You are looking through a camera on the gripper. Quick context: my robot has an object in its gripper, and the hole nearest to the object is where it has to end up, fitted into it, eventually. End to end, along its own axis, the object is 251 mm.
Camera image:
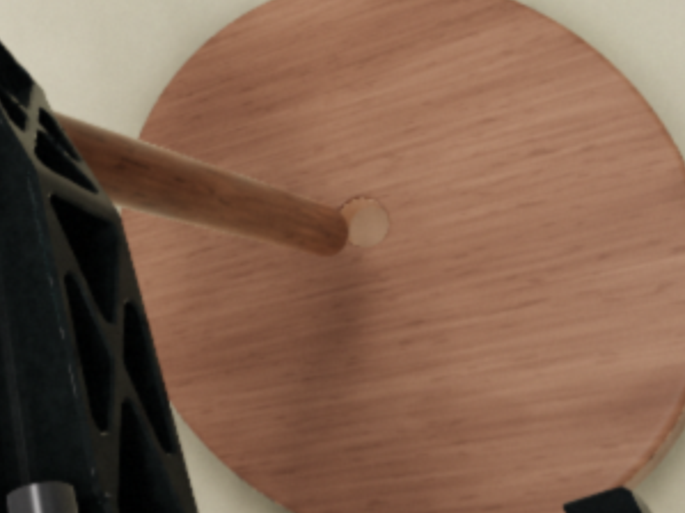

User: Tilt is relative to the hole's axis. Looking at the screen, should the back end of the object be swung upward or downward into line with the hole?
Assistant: upward
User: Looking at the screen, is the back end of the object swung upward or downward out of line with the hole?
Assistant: downward
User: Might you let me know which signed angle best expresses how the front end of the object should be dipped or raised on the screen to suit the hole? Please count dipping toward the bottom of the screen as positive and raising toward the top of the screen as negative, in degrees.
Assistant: +7°
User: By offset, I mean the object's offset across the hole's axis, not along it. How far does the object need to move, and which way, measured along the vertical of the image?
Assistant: 10.9 mm toward the top
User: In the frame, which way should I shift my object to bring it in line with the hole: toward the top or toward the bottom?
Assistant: top
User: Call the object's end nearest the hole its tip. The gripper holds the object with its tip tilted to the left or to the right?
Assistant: The tip is tilted to the right.
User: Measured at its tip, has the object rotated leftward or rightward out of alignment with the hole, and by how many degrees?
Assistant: Rightward, 5°
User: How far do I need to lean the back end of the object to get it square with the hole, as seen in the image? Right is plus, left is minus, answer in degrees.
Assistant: 5°
